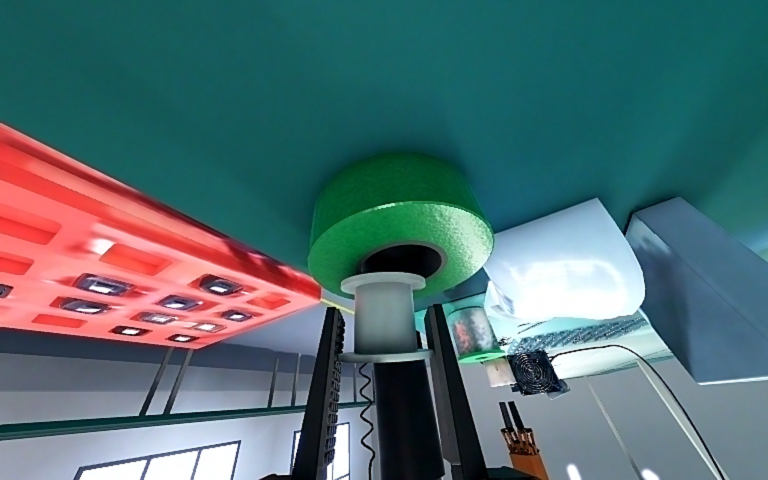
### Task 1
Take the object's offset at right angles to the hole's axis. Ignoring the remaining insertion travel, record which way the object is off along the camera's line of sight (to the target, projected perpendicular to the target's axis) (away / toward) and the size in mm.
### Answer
Toward, 3.6 mm
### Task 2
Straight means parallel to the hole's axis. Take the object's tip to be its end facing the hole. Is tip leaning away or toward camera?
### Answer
toward
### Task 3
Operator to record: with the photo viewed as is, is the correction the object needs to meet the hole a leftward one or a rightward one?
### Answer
Rightward
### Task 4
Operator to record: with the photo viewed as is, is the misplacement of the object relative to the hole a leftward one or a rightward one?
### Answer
Leftward
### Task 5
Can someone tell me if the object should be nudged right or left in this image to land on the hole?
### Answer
It should be nudged right.
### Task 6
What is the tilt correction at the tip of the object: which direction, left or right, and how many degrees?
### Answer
Left, 4°
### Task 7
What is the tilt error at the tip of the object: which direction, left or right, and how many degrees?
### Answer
Right, 4°
